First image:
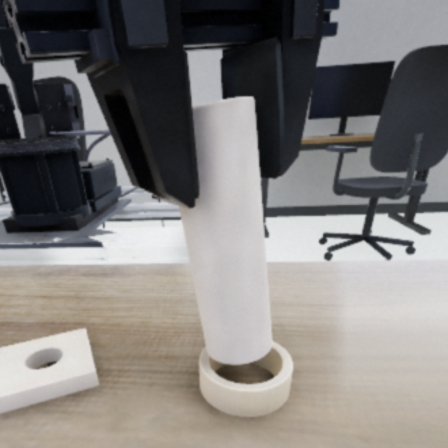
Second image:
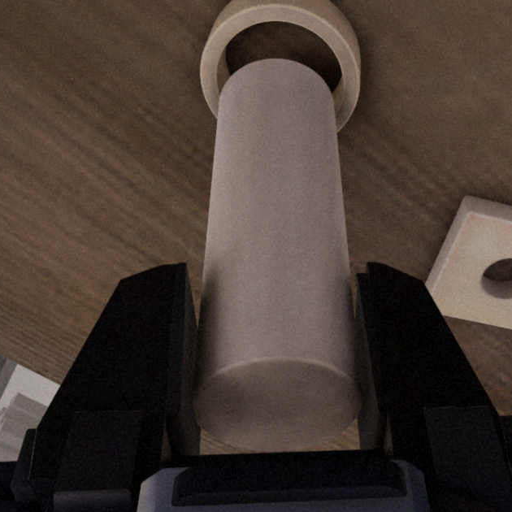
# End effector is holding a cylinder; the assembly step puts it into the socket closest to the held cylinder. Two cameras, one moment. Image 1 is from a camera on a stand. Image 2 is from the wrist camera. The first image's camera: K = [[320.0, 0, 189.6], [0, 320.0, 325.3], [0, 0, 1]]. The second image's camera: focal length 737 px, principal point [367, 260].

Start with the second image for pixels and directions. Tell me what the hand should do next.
Tilt the cylinder's rear end 6° left and 5° toward the camera, pivoting on its leading end. Shift the cylinder 4.8 mm toward the camera. Then slide it straight in.

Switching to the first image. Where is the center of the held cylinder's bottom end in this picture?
[238, 345]

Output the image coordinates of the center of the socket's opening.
[245, 358]

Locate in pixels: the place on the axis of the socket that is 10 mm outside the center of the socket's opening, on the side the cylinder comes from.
[246, 339]

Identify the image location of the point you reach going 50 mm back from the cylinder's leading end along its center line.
[223, 234]

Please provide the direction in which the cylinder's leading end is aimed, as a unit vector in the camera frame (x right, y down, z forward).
[0.19, 0.86, 0.48]

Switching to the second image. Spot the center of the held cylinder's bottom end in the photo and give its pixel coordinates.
[277, 108]

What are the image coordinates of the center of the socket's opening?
[280, 84]

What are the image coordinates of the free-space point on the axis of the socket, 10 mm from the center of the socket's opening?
[276, 102]

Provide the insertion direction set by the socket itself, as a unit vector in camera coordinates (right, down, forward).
[-0.01, -0.63, 0.77]

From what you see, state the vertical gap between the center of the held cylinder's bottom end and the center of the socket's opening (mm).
4.3 mm

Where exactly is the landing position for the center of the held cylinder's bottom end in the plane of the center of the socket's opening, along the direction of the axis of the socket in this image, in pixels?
[278, 101]

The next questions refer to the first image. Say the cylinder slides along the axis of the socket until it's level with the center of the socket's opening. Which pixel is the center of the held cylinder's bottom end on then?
[238, 352]

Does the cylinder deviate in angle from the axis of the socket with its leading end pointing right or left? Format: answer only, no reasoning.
Right

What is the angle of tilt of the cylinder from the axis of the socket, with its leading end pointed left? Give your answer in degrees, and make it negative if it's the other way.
-8
